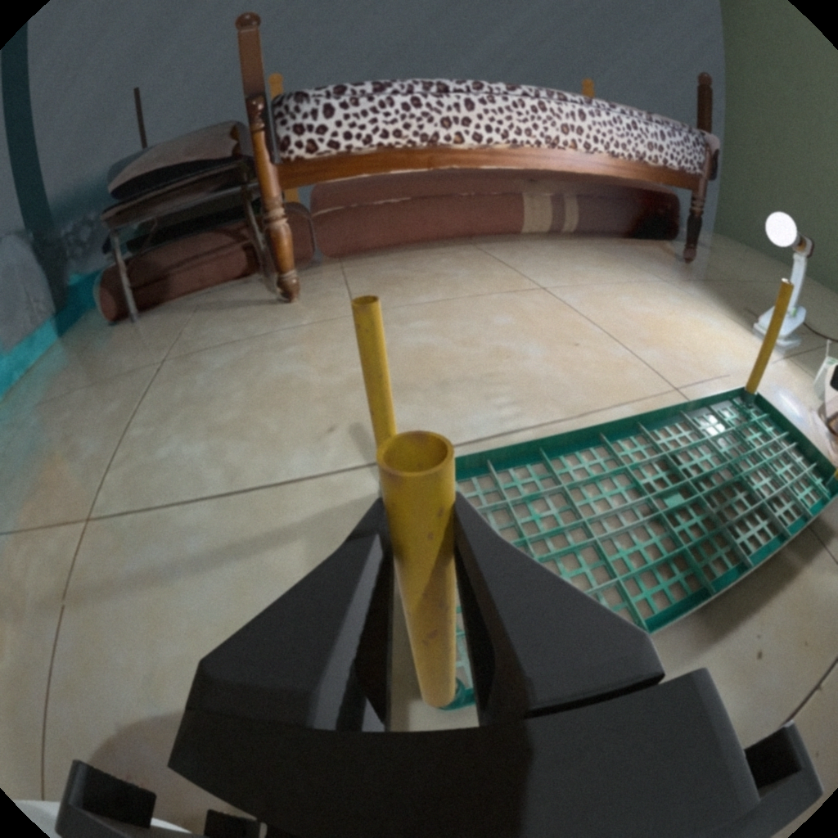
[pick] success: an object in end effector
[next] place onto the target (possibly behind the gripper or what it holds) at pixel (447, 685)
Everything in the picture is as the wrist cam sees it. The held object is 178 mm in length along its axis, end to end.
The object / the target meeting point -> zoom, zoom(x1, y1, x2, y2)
zoom(410, 630, 510, 730)
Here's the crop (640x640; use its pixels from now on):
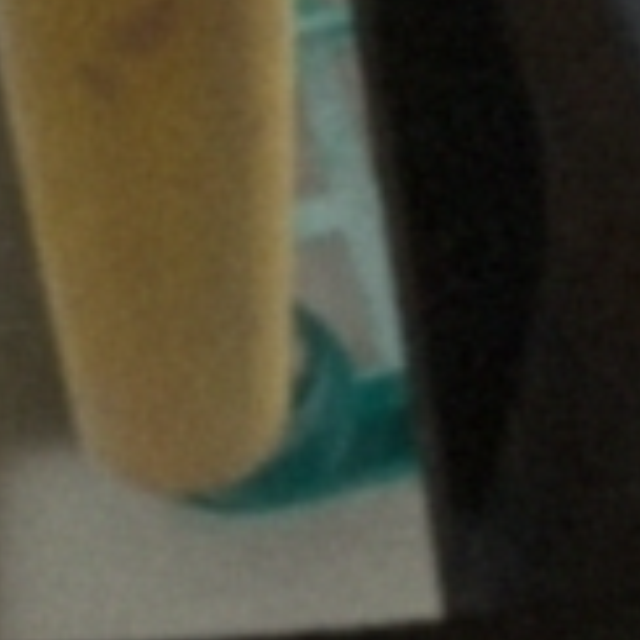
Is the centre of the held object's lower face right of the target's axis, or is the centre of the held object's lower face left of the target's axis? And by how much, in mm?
5.6 mm left
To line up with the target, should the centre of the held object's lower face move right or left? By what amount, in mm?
5.6 mm right
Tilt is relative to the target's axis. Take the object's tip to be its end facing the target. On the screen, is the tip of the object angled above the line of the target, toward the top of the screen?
No
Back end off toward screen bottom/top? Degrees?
Toward screen top, 8°
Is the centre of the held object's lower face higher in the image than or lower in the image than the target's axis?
Lower
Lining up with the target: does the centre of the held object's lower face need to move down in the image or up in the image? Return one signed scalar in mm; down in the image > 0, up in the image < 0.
-5.5
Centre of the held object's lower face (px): [181, 402]
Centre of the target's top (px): [241, 354]
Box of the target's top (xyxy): [158, 279, 323, 429]
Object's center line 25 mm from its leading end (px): [173, 314]
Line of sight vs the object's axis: 18°
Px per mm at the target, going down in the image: 9.6
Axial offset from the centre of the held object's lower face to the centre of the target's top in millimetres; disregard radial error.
Can't tell exactly when looking along the axis: about 0 to 21 mm. A side view would settle it.
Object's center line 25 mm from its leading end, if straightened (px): [174, 354]
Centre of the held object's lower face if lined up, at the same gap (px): [241, 345]
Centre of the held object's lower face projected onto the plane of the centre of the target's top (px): [183, 410]
